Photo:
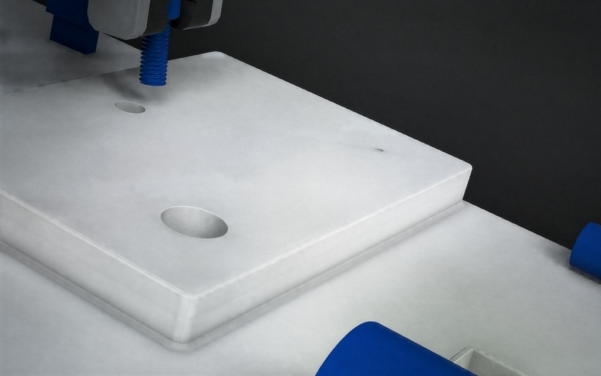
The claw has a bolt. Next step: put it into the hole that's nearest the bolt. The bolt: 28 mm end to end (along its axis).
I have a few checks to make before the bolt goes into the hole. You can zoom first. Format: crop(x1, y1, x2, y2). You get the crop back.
crop(80, 0, 220, 140)
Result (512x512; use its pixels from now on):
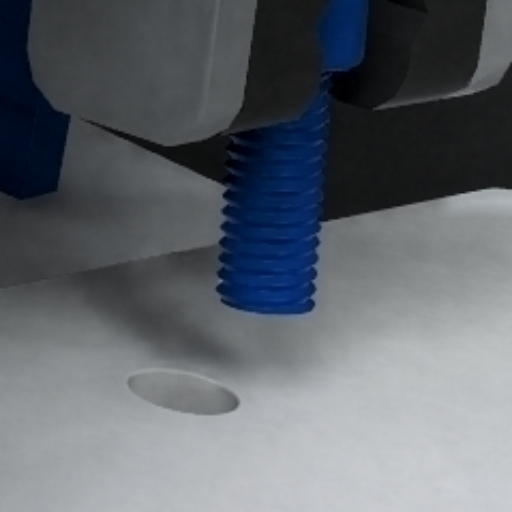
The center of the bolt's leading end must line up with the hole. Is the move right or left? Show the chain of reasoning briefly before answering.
Leading end at [265, 302], hole at [183, 390]
Gap along the axis ≈ 8.4 mm
Pushed straight in, it lands at [245, 397]
Its miss has a component of 61.9 px right
Scale that way ≈ 12.36 px/mm
Offset = 61.9 / 12.36 = 5.0 mm
=> Left
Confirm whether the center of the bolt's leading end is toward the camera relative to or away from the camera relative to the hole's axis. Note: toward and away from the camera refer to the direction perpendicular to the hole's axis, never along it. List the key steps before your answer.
Leading end at [265, 302], hole at [183, 390]
Gap along the axis ≈ 8.4 mm
Pushed straight in, it lands at [245, 397]
Its miss has a component of 6.4 px away from the camera
Scale that way ≈ 4.33 px/mm
Offset = 6.4 / 4.33 = 1.5 mm
=> Away
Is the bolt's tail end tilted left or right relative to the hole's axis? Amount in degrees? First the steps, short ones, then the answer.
Leading end at [265, 302]
10 mm back along its center line: [274, 181]
If it were straight, that would be at [288, 186]
The difference has a component of 15.5 px left
At about 12.55 px/mm, that's 15.5 / 12.55 = 1.2 mm
Its tail end leans asin(1.2 / 10) = 7° that way, so its leading end points right
=> Left, 7°
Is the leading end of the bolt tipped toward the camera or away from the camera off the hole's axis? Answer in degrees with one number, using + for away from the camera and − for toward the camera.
-5
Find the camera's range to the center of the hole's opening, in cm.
37.1 cm
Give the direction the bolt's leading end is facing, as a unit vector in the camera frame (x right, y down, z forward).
[-0.11, 0.94, 0.31]
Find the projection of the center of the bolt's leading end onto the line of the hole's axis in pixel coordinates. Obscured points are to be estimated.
[202, 295]
